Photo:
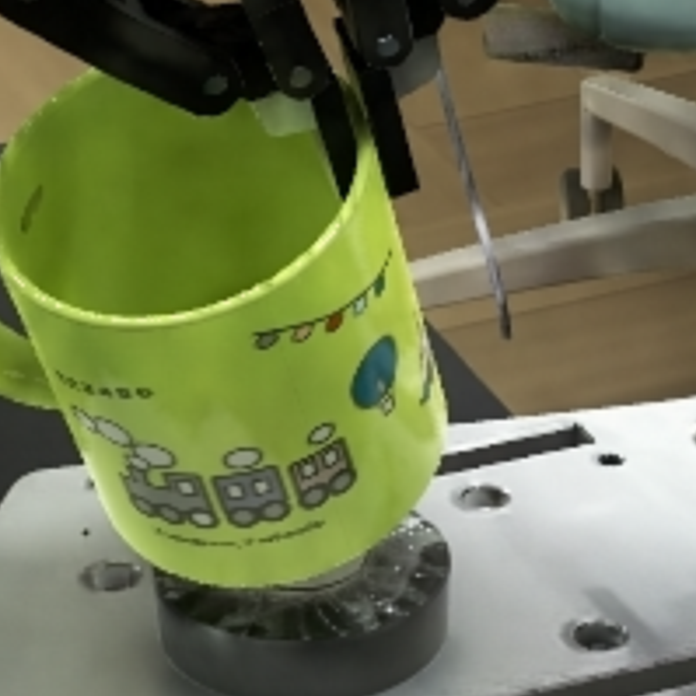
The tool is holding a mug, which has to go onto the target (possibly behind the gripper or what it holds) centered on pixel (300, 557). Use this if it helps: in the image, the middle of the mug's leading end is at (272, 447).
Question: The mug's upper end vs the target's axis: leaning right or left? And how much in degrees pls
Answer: Left, 11°

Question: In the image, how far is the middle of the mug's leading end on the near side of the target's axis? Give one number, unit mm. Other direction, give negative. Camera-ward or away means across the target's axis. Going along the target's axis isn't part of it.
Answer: -2

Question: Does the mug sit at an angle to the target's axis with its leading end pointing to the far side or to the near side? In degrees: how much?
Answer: Far side, 21°

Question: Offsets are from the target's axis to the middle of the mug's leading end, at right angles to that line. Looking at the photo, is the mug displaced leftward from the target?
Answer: Yes

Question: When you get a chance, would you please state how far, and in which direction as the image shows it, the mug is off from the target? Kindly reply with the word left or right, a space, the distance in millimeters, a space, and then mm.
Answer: left 6 mm

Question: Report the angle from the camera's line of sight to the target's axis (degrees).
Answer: 58°

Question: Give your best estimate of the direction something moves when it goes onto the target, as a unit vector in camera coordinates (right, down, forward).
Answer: [0.08, 0.88, 0.47]

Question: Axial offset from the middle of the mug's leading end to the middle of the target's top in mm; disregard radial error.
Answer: 30 mm

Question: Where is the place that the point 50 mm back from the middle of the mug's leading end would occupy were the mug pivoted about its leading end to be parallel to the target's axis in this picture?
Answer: (263, 258)

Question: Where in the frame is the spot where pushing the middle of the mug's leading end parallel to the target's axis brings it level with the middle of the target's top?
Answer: (277, 553)

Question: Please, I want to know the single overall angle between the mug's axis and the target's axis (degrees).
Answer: 23°
